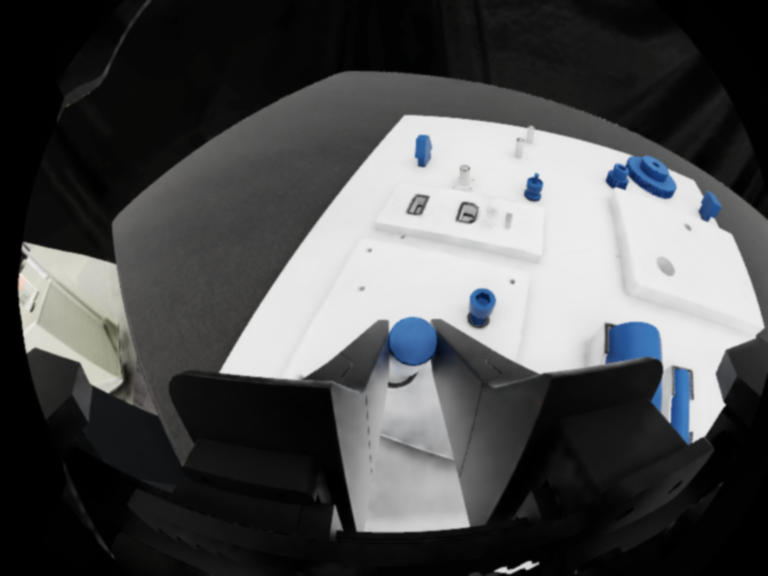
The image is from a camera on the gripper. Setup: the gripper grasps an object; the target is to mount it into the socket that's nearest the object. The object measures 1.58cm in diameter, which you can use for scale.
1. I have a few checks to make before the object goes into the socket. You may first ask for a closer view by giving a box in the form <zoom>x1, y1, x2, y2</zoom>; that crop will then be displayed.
<zoom>330, 270, 500, 440</zoom>
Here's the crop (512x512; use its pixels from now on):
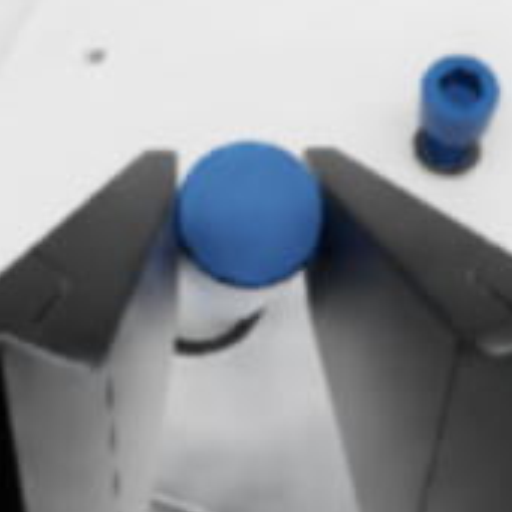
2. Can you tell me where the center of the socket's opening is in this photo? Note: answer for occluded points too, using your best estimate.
(198, 292)
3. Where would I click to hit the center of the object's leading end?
(227, 271)
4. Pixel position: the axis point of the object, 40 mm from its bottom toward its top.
(244, 228)
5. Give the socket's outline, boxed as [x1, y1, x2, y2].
[147, 244, 250, 341]
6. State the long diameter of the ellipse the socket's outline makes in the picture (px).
104 px
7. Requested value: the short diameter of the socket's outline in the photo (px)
96 px
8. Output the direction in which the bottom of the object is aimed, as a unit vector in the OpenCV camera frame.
[0.02, 0.36, 0.93]
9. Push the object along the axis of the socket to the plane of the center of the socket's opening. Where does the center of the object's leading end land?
(229, 282)
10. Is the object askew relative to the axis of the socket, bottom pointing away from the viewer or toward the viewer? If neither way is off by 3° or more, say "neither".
away
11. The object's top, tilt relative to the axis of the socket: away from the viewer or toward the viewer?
toward
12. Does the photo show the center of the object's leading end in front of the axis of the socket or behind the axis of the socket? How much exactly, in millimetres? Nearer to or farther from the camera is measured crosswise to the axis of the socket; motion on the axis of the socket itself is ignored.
behind, 0.1 mm
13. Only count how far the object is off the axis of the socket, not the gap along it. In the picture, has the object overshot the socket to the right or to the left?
It has overshot to the right.
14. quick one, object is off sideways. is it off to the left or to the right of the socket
to the right
